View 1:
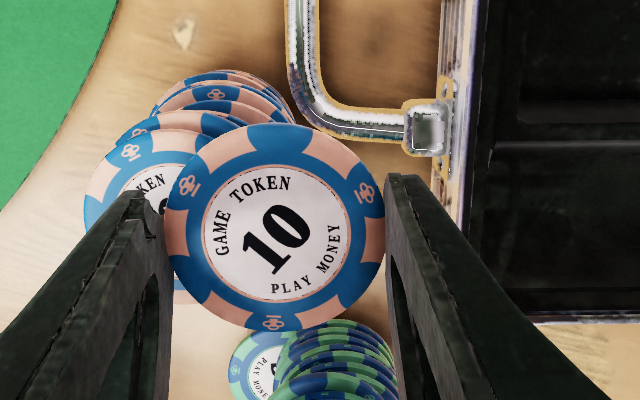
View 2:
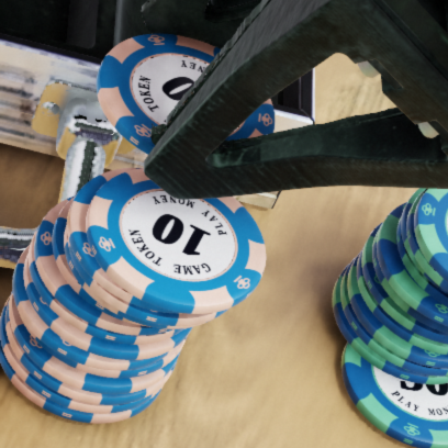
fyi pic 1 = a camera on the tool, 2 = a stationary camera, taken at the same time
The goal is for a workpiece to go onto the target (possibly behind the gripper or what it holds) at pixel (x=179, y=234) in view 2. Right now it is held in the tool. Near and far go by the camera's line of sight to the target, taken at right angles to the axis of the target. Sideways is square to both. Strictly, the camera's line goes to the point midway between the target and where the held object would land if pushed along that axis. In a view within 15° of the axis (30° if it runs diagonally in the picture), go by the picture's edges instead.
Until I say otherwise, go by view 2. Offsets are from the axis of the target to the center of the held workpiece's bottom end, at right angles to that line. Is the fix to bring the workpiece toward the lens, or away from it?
Toward the lens, 20.8 mm.
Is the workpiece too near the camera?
No
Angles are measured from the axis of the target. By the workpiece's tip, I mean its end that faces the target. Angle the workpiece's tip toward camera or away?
away
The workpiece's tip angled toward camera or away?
toward
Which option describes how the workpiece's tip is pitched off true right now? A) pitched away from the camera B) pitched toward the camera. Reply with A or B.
B
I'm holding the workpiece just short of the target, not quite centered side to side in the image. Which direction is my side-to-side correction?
Rightward.
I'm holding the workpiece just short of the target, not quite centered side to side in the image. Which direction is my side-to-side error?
Leftward.
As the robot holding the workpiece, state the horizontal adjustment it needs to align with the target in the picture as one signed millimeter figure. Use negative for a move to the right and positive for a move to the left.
-10.3 mm
